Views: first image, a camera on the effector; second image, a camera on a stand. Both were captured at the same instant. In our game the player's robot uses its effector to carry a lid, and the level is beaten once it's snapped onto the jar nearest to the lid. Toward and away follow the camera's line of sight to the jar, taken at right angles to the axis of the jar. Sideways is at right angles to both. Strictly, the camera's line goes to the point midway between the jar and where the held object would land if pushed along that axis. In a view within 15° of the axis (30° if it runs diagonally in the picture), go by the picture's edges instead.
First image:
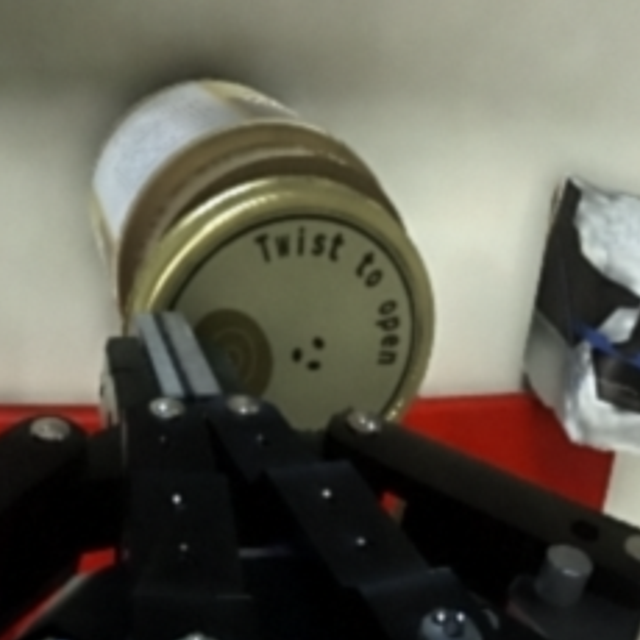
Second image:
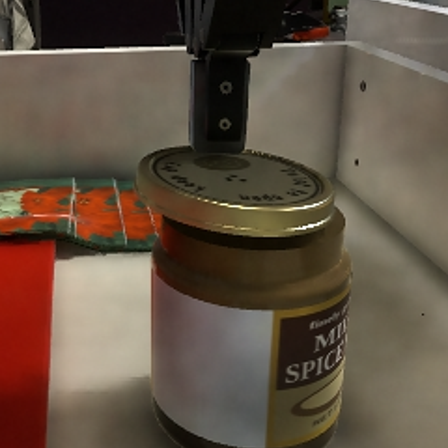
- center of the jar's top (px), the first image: [284, 297]
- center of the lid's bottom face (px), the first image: [280, 337]
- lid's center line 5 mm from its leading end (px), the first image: [287, 345]
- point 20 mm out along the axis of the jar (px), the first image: [313, 336]
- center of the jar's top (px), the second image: [251, 212]
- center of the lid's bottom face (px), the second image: [231, 196]
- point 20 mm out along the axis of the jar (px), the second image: [253, 161]
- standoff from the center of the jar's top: 6.0 mm
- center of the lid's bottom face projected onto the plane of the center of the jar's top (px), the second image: [231, 211]
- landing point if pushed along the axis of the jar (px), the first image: [272, 325]

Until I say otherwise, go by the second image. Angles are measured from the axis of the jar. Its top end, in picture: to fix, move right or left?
left

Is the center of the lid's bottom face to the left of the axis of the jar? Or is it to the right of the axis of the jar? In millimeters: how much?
left, 7.3 mm

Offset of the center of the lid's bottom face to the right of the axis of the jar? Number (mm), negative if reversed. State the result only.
-7.3

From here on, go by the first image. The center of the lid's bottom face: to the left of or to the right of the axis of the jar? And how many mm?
left, 6.0 mm

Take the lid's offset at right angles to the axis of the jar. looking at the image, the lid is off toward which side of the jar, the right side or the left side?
the left side
